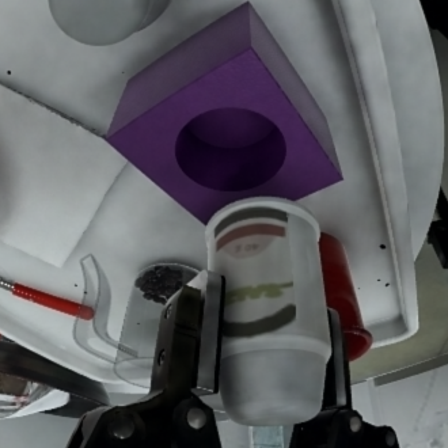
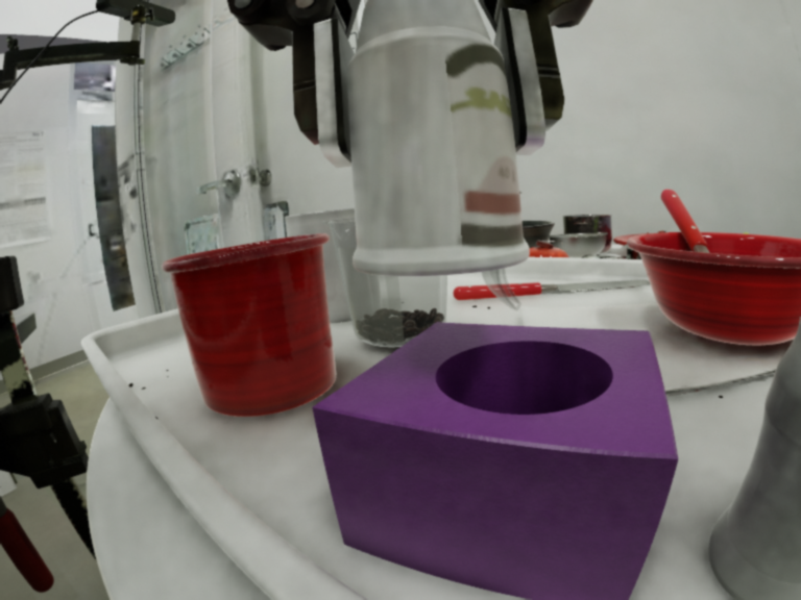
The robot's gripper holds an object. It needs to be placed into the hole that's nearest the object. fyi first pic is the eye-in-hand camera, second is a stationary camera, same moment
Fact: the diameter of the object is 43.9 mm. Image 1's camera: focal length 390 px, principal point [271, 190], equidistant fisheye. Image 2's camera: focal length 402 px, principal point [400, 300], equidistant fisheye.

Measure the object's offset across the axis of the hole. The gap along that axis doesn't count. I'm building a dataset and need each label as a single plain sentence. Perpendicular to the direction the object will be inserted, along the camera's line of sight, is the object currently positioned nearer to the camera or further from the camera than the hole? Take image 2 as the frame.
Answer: It is positioned further from the camera.

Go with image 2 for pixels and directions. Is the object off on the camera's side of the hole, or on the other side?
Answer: the other side

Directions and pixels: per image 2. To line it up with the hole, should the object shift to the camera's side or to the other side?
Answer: the camera's side

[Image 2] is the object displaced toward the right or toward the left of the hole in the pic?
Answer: toward the left

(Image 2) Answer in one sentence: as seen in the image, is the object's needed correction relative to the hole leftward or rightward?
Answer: Its needed correction is rightward.
